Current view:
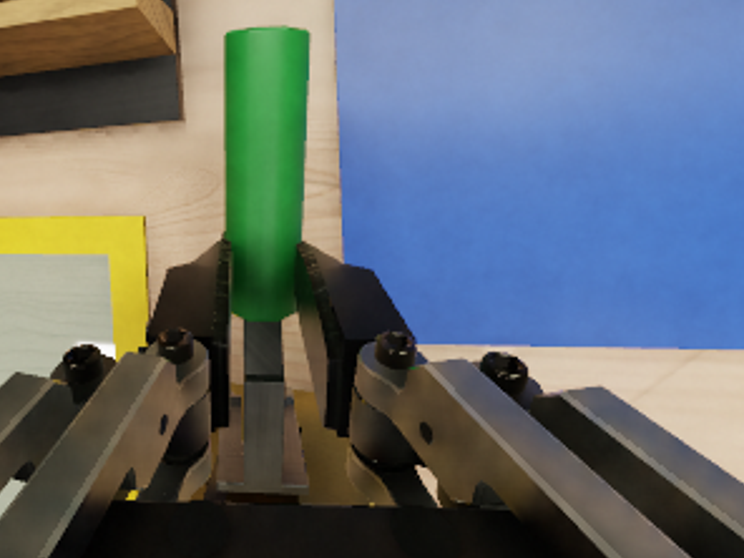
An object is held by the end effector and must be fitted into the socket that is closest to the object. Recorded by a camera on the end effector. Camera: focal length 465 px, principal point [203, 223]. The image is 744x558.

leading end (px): [258, 438]
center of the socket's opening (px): [258, 459]
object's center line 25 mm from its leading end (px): [260, 365]
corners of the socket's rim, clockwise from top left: [229, 417], [301, 426], [298, 516], [202, 500]
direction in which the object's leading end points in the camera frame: [0.01, 0.97, 0.26]
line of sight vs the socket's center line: 56.3 deg
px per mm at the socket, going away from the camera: 2.0
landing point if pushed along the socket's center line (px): [258, 458]
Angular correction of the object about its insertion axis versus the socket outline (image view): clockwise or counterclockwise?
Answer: clockwise
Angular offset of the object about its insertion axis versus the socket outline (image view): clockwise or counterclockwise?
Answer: counterclockwise
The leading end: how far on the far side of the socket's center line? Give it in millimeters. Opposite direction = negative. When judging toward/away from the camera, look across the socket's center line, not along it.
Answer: +0.2
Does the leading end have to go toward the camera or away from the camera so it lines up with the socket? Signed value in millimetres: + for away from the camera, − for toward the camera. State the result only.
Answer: -0.2
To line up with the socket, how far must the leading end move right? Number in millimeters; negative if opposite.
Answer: -0.1
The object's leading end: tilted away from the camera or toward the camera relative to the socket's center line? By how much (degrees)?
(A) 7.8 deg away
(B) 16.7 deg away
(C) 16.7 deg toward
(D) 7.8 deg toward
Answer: A
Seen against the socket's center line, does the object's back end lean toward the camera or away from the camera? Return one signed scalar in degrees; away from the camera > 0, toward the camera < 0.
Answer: -7.8
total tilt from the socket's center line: 7.8 deg
